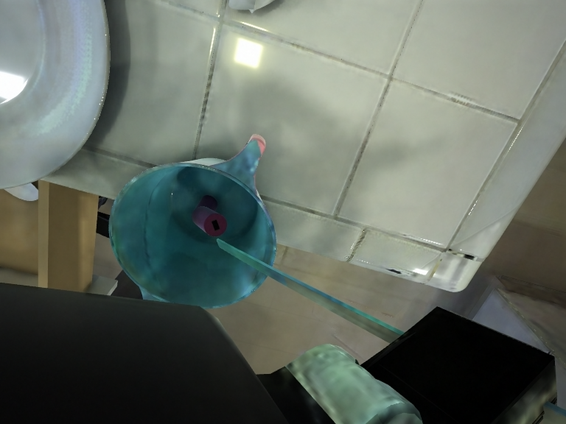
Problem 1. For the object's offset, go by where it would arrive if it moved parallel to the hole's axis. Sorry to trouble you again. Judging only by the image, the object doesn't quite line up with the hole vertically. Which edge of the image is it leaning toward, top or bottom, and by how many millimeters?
Bottom, 3.2 mm

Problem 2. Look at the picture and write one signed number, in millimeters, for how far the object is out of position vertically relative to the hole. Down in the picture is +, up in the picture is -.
+3.2 mm

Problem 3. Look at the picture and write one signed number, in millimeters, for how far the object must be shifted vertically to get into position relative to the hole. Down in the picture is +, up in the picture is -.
-3.2 mm

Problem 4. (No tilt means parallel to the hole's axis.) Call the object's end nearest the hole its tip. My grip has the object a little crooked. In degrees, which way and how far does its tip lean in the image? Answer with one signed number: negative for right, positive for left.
6.0°

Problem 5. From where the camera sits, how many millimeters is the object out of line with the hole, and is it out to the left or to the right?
6.6 mm, to the left

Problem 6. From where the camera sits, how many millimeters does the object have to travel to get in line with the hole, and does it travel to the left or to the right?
6.6 mm, to the right
